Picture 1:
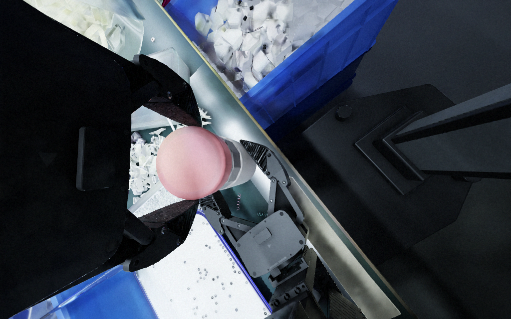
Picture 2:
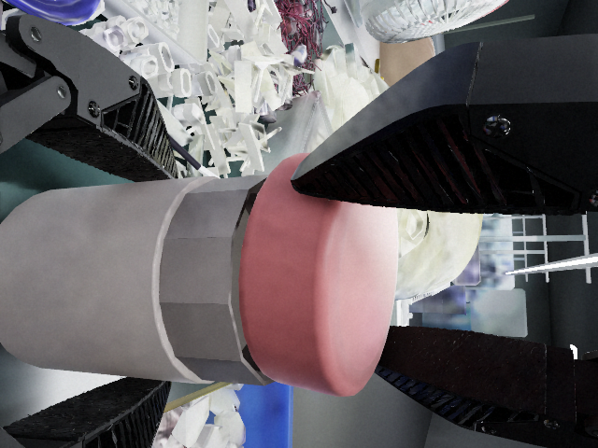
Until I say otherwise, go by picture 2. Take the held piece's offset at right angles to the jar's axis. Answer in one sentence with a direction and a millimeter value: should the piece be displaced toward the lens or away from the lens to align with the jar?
It should be displaced 3.0 mm toward the lens.
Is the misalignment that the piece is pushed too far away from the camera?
Yes
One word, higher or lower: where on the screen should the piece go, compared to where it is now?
lower
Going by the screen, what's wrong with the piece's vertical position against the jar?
It's high
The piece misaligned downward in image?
No
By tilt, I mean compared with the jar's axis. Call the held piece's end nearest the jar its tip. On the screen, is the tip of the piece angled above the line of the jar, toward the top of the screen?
Yes
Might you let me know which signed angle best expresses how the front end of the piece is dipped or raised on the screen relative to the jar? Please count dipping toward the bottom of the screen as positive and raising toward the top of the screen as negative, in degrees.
-5°
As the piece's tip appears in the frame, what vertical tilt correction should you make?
Tip tilted down
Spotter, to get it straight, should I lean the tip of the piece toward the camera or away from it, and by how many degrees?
Toward the camera, 5°
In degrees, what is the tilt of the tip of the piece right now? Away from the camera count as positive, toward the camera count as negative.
+5°
